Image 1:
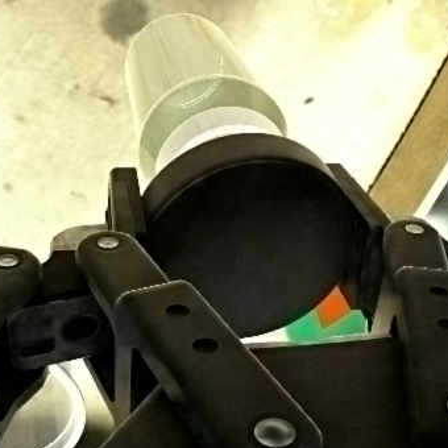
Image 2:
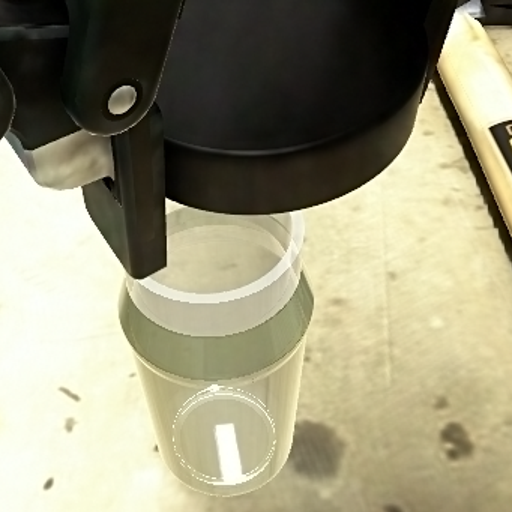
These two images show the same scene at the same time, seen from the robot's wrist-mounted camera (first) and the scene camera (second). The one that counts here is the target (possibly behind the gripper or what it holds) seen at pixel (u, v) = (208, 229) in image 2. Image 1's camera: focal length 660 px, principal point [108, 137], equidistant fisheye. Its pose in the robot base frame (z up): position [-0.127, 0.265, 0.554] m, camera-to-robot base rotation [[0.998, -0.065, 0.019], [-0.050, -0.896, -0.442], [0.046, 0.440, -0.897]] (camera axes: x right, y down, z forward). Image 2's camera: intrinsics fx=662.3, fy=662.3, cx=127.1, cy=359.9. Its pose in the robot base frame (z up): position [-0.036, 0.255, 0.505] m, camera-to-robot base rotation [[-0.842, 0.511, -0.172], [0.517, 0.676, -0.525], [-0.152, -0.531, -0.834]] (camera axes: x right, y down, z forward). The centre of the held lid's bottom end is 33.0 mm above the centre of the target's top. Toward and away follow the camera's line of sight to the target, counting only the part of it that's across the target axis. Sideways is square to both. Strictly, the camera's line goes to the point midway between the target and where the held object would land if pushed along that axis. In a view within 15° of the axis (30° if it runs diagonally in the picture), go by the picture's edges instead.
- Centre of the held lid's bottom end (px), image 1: [238, 229]
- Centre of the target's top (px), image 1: [231, 189]
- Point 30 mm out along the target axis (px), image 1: [256, 252]
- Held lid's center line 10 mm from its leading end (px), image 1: [248, 255]
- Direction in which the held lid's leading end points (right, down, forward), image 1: [-0.05, -0.45, 0.89]
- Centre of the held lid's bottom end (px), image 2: [258, 109]
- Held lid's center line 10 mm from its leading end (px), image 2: [258, 55]
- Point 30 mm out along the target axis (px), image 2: [200, 112]
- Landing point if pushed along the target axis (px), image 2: [256, 241]
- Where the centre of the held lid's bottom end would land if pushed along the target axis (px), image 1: [212, 161]

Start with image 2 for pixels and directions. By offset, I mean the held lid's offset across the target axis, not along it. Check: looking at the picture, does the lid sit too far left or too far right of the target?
Too far right

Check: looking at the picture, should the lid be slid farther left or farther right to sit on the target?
Farther left

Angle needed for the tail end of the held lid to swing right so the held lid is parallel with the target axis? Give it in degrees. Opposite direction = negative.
0

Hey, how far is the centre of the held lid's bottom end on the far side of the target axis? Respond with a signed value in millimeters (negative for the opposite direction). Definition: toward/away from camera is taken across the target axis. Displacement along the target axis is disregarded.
-4.4

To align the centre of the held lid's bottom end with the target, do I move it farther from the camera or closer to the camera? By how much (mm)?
Farther, 4.4 mm

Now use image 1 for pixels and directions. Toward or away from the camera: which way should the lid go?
Away from the camera

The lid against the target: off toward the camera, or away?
toward the camera
